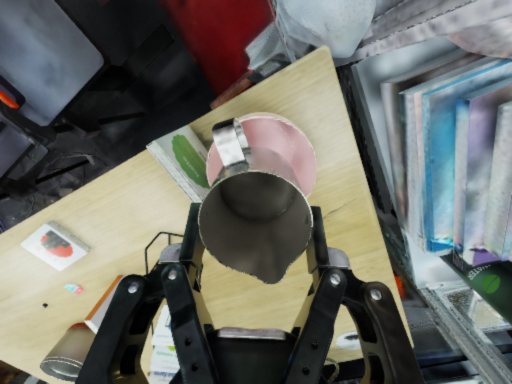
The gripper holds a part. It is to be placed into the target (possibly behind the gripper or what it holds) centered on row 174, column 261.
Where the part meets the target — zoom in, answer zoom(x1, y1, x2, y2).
zoom(180, 70, 390, 280)
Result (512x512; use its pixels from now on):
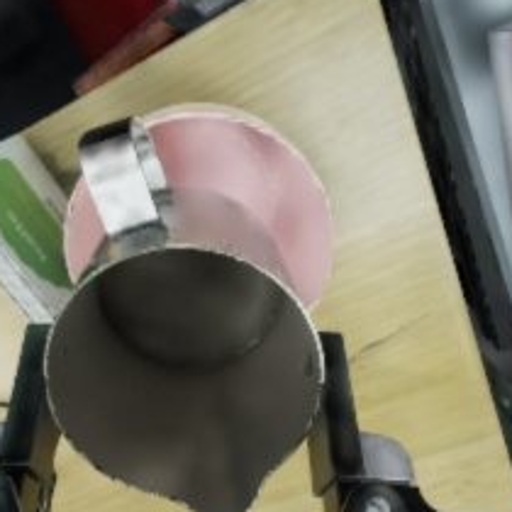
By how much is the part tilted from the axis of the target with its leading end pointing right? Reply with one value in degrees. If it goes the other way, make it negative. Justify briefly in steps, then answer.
Leading end at x=188, y=283
50 mm back along its center line: x=185, y=330
If it were straight, that would be at x=183, y=352
The difference has a component of 1.2 px right
At about 3.2 px/mm, that's 1.2 / 3.2 = 0.4 mm
Its tail end leans asin(0.4 / 50) = 0° that way
So: 0
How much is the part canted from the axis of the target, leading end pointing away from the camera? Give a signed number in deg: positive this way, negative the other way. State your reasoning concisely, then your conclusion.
If it were straight, the part would be seen about 26° from end-on
It's seen about 17° from end-on
Its tail end leans 26 - 17 = 9° closer to the camera, so its leading end points farther from the camera
So: 9
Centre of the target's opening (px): x=198, y=255
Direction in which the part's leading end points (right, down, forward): [0.02, -0.32, 0.95]
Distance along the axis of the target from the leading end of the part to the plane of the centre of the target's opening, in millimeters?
Hard to tell from this far: about 13 to 37 mm. A closer look would settle it.
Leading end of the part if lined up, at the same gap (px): x=197, y=285
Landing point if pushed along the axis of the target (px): x=190, y=253
